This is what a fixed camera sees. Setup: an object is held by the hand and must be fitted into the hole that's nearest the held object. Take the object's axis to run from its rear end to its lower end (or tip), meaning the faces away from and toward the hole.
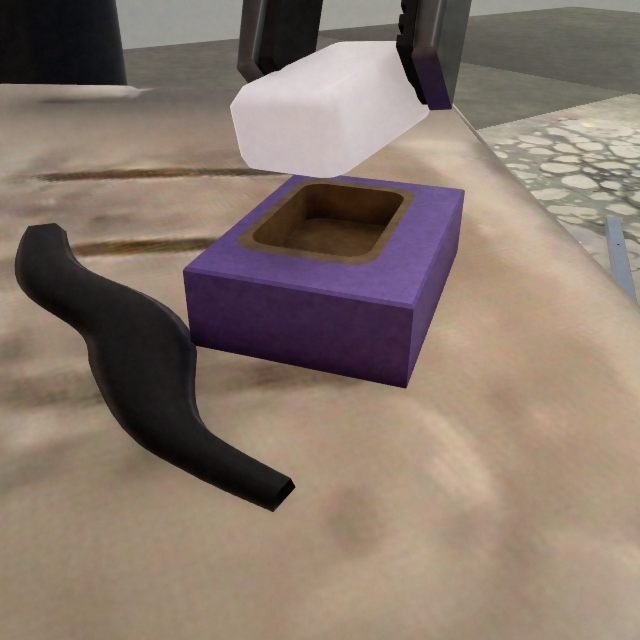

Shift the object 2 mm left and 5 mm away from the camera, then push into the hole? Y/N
No. Swing the object's rear end 9° right and 4° away from the camera, pivoting on its lower end. Roll it 17° counterclockwise, as seen from its rear end. Then make that move, and guide it straight in.
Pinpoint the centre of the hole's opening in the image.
[333, 215]
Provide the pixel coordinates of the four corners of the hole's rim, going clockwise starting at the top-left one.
[244, 241], [308, 181], [408, 193], [365, 259]
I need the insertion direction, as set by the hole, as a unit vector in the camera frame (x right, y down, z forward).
[0.00, 0.86, 0.52]
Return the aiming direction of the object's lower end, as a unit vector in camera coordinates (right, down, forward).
[0.15, 0.82, 0.56]
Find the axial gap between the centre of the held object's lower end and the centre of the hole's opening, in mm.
19 mm
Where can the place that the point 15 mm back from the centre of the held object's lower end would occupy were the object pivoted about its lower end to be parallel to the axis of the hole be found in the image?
[343, 67]
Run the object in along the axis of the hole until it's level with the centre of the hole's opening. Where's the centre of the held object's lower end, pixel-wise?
[339, 223]
